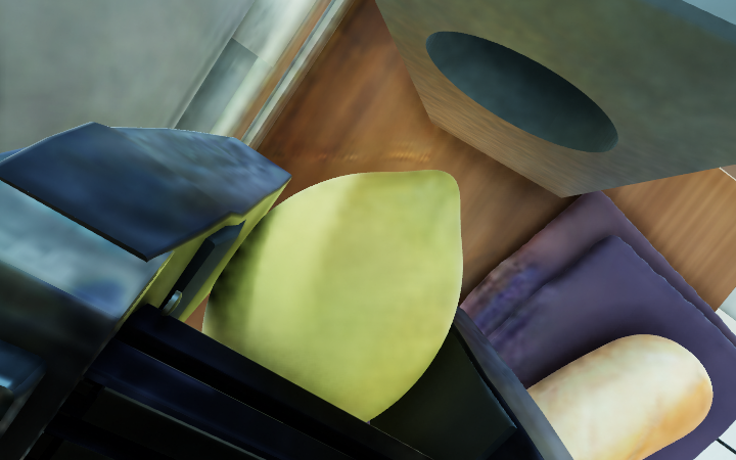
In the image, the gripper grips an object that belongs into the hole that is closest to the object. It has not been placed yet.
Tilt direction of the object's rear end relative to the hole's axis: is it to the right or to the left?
left

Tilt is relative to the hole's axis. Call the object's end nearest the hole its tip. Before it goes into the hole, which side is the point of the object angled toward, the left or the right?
It's angled toward the right.

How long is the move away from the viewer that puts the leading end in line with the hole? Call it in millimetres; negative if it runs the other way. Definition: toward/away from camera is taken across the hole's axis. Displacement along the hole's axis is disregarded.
-2.0

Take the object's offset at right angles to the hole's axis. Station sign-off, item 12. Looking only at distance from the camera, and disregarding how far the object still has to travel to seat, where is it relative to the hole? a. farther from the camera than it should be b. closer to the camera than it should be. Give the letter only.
a

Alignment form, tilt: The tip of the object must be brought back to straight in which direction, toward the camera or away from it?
The tip must be brought back 6° away from the camera.

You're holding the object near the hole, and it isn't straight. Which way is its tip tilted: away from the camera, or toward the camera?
toward

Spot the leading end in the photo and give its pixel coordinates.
[451, 176]

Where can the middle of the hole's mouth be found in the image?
[515, 98]

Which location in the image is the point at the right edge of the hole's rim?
[610, 152]

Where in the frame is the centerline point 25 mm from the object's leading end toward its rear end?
[357, 277]

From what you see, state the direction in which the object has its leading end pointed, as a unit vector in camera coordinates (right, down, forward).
[0.66, -0.72, -0.23]

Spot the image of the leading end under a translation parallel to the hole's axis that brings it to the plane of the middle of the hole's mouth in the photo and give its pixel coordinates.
[502, 94]

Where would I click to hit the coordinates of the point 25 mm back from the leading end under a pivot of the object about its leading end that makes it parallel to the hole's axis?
[375, 298]

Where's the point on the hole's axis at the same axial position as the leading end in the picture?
[463, 182]
